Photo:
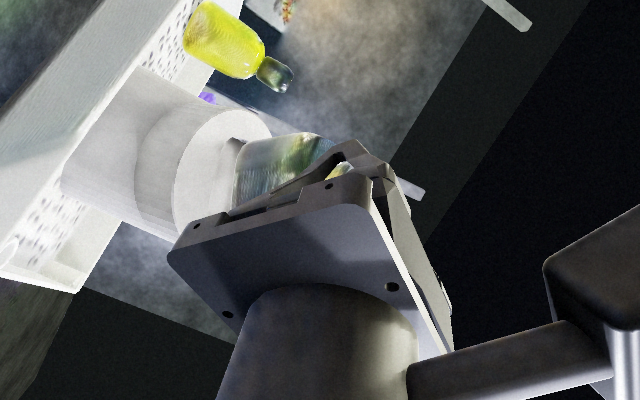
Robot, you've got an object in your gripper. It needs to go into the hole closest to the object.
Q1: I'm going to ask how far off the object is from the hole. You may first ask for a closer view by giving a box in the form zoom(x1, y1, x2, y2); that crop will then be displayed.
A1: zoom(140, 70, 310, 240)
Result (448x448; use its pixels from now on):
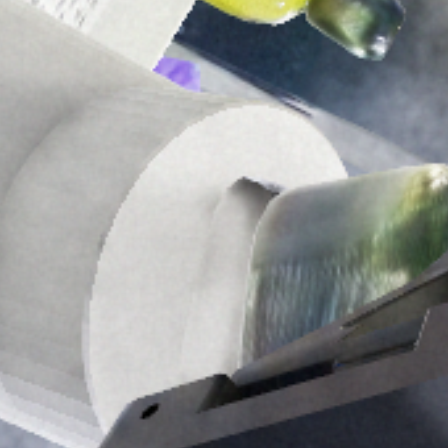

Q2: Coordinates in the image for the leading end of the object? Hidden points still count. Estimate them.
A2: [303, 314]

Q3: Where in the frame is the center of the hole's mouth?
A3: [247, 302]

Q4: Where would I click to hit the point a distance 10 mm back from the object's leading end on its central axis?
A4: [325, 315]

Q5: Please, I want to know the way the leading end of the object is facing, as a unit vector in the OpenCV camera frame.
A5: [-0.68, -0.02, 0.73]

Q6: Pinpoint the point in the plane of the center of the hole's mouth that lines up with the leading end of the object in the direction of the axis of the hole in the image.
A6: [259, 302]

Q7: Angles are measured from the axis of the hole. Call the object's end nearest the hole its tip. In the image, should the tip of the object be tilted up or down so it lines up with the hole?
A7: up

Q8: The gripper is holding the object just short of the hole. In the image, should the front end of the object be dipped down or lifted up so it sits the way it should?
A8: up

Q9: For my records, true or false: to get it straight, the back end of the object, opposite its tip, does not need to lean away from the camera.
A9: False

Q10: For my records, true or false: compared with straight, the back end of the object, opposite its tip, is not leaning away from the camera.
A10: True

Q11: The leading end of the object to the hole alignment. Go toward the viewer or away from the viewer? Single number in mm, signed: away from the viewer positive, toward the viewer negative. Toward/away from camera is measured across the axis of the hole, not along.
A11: -4.7

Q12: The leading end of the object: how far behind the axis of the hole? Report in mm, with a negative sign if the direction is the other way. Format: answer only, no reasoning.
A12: 4.7
